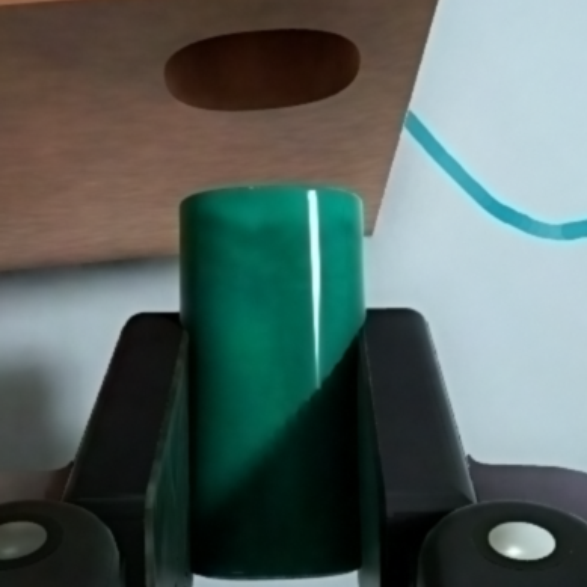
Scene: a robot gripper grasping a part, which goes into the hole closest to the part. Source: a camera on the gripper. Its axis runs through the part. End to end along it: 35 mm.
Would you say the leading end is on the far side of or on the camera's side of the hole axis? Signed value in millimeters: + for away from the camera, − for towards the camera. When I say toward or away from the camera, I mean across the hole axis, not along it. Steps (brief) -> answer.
Leading end at (271, 204), hole at (262, 73)
Gap along the axis ≈ 11.2 mm
Pushed straight in, it lands at (261, 101)
Its miss has a component of 27.4 px away from the camera
Scale that way ≈ 3.86 px/mm
Offset = 27.4 / 3.86 = 7.1 mm
So: 7.1
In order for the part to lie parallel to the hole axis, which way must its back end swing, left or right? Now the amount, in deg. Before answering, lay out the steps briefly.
Leading end at (271, 204)
30 mm back along its center line: (276, 513)
If it were straight, that would be at (300, 513)
The difference has a component of 23.9 px left
At about 10.66 px/mm, that's 23.9 / 10.66 = 2.2 mm
Its back end leans asin(2.2 / 30) = 4° that way, so its leading end points right
So: right, 4 degrees
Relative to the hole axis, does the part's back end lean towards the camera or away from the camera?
away
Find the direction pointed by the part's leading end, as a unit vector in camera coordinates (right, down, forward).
[-0.03, -0.98, 0.21]
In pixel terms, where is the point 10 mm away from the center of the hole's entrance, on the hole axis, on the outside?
(272, 170)
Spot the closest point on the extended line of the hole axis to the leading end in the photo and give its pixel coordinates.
(273, 182)
